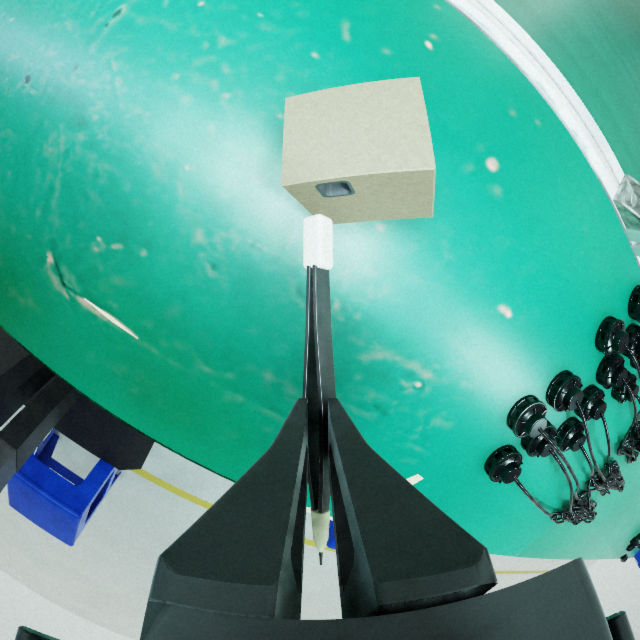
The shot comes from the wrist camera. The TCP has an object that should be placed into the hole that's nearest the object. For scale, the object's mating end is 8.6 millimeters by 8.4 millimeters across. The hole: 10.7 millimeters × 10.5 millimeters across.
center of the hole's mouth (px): (335, 189)
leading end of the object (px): (317, 217)
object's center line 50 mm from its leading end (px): (318, 359)
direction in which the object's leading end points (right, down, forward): [-0.01, -1.00, 0.02]
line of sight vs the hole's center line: 65°
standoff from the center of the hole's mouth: 11 mm
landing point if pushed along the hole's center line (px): (317, 189)
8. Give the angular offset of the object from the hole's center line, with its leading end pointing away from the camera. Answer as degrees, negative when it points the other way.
-1
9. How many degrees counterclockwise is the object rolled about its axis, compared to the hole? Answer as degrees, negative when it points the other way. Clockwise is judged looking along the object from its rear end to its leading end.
18
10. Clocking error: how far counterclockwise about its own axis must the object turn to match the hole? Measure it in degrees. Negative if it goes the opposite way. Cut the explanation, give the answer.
-18
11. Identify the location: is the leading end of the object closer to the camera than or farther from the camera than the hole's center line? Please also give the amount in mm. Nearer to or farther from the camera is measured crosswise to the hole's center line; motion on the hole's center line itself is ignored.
0 mm
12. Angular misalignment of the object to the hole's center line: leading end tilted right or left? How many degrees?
0°
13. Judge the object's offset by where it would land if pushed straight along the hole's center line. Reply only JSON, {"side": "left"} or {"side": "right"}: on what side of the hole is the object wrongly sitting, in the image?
{"side": "left"}
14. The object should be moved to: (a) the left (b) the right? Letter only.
b
